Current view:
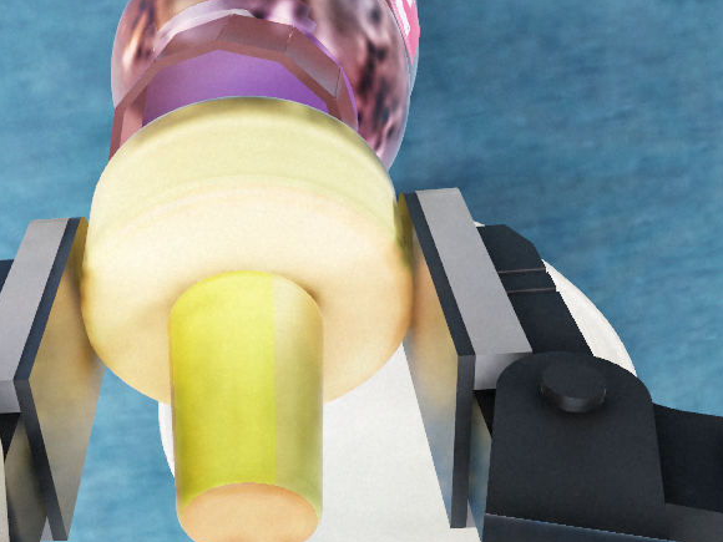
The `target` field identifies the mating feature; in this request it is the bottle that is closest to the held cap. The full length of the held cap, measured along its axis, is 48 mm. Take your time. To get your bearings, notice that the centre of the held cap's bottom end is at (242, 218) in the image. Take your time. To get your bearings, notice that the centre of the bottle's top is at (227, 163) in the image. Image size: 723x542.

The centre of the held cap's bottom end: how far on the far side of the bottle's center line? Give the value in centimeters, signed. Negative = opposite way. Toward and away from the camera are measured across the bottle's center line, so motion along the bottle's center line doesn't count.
+0.35
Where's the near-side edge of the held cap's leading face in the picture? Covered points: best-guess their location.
(296, 96)
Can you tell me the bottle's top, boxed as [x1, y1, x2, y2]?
[109, 42, 351, 272]
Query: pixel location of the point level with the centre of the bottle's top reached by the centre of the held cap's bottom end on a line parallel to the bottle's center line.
(249, 195)
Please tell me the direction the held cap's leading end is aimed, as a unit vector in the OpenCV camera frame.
[0.05, -0.68, 0.73]
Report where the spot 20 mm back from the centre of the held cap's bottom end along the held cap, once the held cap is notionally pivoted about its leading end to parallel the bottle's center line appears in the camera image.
(219, 288)
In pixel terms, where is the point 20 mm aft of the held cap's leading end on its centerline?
(244, 324)
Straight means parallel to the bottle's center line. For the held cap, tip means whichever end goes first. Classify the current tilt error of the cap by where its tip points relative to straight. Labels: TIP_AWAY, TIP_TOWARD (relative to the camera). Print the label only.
TIP_TOWARD
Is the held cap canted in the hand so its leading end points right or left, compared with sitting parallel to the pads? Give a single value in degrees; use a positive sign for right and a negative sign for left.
0
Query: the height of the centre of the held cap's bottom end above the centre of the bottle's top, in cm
0.83
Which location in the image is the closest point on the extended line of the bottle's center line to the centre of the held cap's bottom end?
(218, 185)
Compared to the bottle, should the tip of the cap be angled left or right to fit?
Right.
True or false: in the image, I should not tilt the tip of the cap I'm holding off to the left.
True
